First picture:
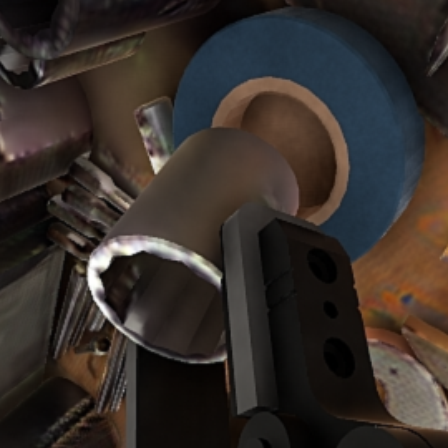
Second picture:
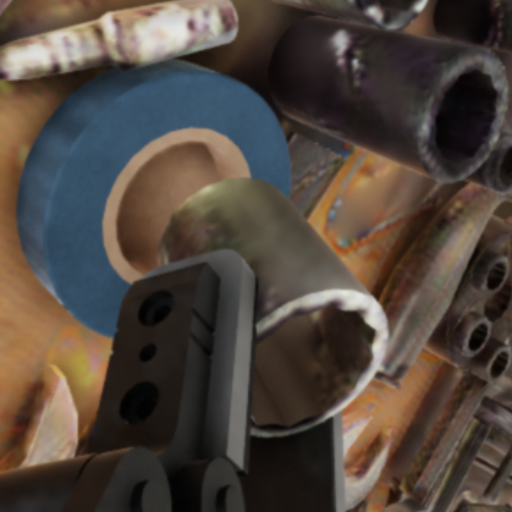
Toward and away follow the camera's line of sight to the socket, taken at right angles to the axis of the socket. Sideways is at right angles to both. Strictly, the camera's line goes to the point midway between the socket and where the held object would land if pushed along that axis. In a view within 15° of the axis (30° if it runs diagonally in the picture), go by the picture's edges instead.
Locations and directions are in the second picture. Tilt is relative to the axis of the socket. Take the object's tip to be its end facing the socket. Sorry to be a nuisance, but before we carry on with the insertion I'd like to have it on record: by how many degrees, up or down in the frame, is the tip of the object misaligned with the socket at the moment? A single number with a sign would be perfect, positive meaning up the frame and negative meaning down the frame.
+17°
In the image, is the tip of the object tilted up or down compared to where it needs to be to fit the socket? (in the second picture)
up
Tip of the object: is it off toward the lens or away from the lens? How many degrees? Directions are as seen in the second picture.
Away from the lens, 4°
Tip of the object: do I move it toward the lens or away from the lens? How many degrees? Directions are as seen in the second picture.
Toward the lens, 4°
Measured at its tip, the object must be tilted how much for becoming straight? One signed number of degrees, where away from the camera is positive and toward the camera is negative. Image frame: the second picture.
-4°
